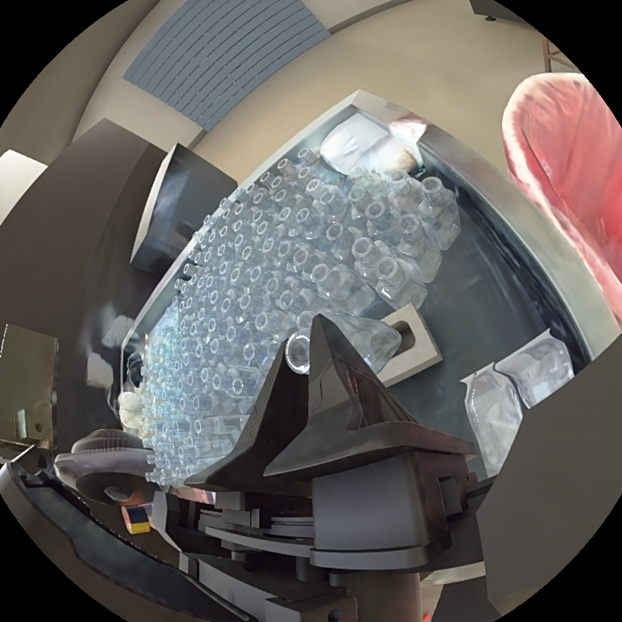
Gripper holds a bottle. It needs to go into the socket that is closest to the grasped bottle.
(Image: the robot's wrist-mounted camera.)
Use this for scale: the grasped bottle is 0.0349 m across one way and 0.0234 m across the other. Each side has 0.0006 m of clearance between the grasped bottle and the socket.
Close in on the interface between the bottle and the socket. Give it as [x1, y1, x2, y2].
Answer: [240, 250, 440, 450]
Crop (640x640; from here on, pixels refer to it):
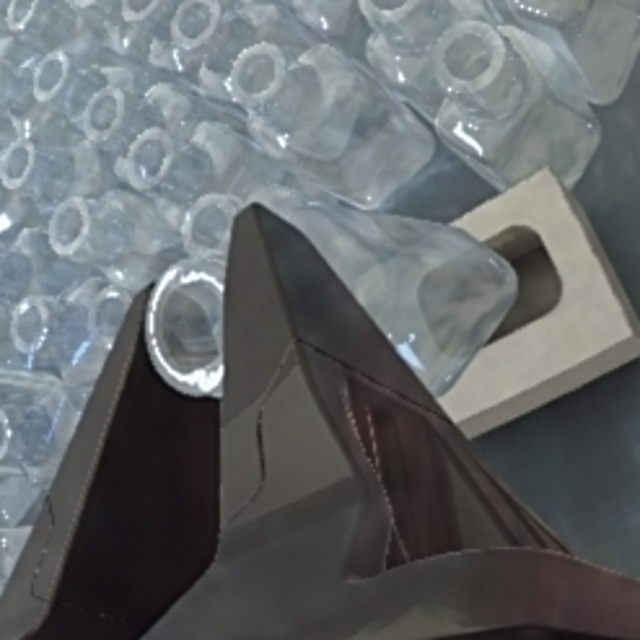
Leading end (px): [446, 313]
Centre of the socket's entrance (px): [488, 291]
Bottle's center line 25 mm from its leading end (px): [393, 316]
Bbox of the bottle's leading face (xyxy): [378, 230, 519, 395]
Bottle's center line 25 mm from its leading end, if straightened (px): [400, 298]
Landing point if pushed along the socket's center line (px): [487, 327]
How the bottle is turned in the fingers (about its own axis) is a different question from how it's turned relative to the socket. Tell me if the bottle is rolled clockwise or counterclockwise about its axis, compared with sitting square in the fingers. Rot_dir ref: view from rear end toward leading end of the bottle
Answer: Counterclockwise
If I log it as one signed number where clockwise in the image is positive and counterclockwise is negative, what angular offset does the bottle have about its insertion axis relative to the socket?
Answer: -25.9°
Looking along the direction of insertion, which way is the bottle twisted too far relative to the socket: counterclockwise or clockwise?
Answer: counterclockwise
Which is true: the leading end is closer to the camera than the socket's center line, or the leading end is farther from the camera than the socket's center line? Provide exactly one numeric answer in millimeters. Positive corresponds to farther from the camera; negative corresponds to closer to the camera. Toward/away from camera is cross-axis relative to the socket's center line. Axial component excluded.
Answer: -3.3
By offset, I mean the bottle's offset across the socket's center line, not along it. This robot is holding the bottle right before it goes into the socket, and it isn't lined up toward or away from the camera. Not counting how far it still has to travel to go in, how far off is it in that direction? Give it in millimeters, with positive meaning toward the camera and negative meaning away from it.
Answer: +3.3 mm
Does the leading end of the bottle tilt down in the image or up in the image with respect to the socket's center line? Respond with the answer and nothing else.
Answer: Up
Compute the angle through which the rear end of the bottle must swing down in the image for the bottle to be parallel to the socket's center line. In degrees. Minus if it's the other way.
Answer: -8.6
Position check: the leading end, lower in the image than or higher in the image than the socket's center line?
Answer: Lower
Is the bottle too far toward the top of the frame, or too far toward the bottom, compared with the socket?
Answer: Too far toward the bottom
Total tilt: 8.6 degrees
